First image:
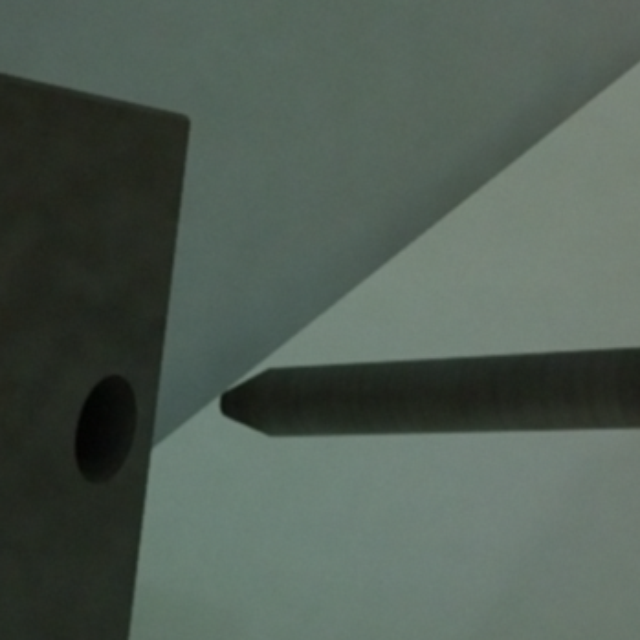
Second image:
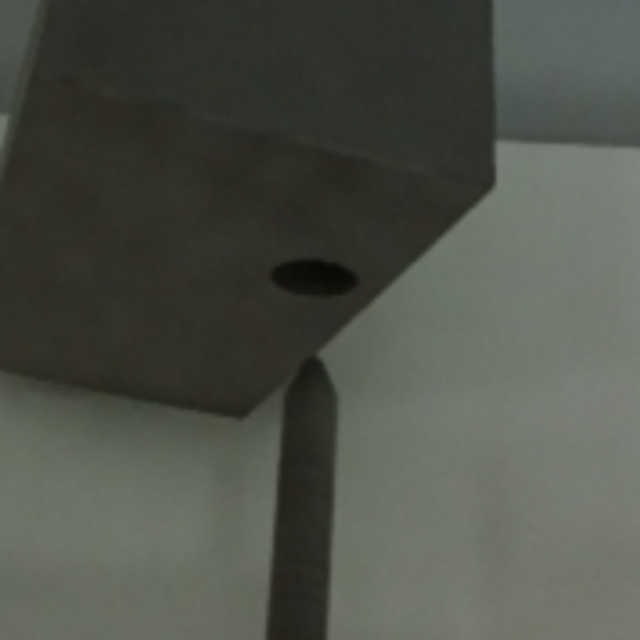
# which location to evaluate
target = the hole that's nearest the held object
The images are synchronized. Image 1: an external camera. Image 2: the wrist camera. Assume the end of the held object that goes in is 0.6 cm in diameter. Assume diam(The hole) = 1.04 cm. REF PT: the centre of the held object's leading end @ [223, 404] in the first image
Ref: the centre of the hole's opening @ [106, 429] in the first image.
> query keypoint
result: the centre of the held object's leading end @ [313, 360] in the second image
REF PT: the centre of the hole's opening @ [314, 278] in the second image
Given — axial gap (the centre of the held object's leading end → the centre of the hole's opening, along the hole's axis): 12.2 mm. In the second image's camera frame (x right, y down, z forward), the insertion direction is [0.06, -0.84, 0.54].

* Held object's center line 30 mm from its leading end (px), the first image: [561, 391]
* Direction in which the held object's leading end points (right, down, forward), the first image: [-0.84, -0.02, 0.54]
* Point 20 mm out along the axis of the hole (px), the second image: [302, 440]
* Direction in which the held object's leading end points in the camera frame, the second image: [0.04, -0.69, 0.72]
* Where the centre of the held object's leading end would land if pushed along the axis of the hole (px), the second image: [320, 261]
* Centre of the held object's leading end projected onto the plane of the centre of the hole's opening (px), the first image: [107, 379]

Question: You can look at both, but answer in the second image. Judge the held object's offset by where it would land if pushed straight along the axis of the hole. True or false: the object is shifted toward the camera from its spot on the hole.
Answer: True

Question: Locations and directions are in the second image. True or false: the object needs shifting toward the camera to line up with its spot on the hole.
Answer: False

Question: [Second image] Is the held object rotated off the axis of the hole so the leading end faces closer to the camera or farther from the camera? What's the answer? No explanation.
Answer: Farther

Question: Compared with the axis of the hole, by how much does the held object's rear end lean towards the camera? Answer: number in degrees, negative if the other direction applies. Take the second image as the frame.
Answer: 14

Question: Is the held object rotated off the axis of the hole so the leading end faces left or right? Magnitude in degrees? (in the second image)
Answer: 0 degrees

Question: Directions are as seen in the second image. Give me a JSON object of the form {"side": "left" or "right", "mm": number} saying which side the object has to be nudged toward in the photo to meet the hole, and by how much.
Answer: {"side": "left", "mm": 0.6}
